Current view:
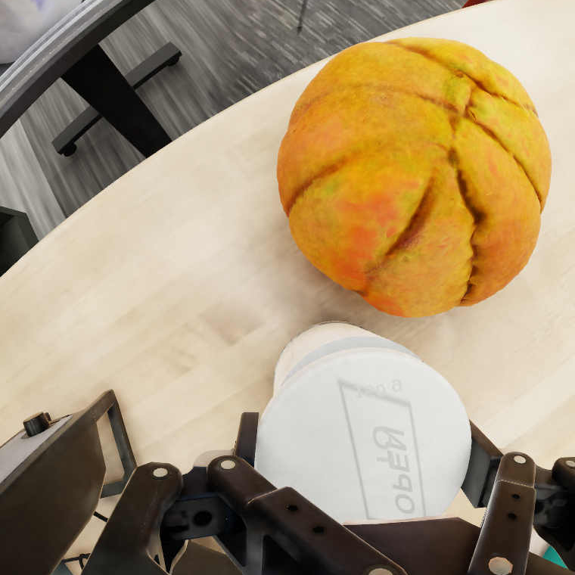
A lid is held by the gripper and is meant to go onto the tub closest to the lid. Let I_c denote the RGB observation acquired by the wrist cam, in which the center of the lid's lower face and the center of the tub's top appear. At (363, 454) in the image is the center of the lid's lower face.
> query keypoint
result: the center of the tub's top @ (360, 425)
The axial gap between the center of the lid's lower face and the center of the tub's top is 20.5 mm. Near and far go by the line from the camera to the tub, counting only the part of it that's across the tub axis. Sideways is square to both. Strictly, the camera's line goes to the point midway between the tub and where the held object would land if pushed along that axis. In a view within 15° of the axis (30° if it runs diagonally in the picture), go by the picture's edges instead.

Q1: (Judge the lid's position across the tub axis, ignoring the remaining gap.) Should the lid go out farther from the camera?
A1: No
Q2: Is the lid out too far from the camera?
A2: Yes
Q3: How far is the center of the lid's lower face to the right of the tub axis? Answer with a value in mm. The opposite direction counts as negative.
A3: -4.2
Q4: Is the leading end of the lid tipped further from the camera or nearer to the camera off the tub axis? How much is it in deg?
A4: 3° nearer
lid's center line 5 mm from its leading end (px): (366, 460)
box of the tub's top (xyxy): [271, 336, 444, 504]
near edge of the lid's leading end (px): (312, 360)
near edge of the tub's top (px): (318, 346)
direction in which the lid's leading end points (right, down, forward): [0.03, -0.17, 0.98]
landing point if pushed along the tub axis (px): (354, 436)
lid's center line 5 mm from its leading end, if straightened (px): (365, 460)
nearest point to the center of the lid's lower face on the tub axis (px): (370, 442)
